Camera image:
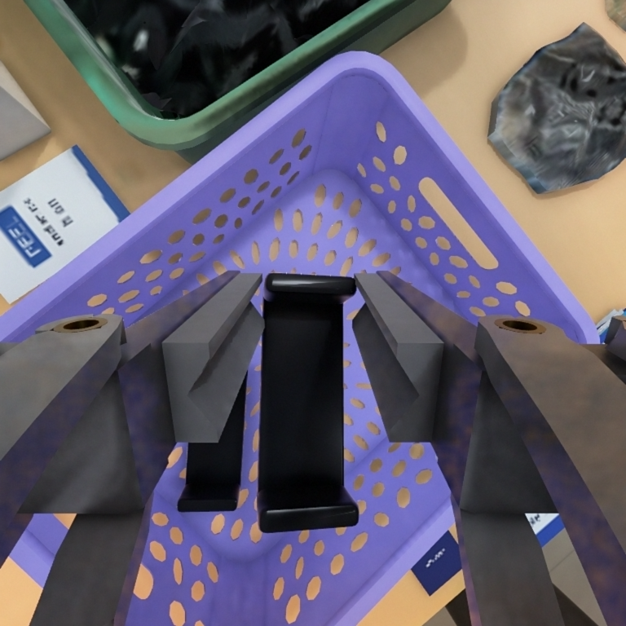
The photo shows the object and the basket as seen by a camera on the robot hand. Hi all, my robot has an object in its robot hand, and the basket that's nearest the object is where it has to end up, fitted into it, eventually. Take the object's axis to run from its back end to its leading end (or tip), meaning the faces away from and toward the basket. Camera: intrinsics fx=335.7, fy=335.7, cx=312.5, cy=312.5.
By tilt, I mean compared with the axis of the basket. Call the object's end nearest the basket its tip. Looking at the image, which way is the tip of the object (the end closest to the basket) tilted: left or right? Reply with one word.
left
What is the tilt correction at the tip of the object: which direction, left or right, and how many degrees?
Right, 2°
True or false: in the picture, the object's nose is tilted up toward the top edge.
False
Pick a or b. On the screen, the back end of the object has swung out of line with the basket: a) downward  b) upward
b
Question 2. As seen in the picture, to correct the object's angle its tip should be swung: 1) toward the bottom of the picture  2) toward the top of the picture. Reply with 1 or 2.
2
